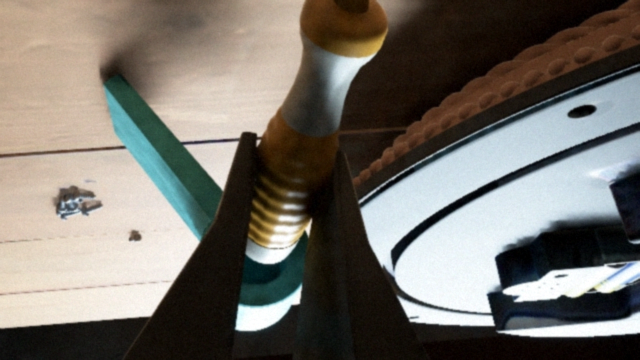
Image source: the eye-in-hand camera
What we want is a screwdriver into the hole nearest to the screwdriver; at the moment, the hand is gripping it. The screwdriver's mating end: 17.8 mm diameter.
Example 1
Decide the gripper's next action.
Tilt the screwdriver's tail end 3° left and 20° closer to the camera, pivoting on its leading end. Move the screwdriver 1.6 mm left and 1.3 mm farther from the camera. Then slide it straight in.
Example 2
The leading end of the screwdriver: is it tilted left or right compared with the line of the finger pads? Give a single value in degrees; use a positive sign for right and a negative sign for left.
1
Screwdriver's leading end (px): [263, 246]
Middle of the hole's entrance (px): [256, 251]
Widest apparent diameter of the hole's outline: 68 px
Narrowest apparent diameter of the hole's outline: 64 px
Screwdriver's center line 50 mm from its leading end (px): [313, 108]
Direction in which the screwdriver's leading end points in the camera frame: [-0.27, 0.65, 0.71]
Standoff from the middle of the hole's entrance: 9.6 mm
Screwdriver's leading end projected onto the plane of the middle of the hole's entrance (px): [260, 257]
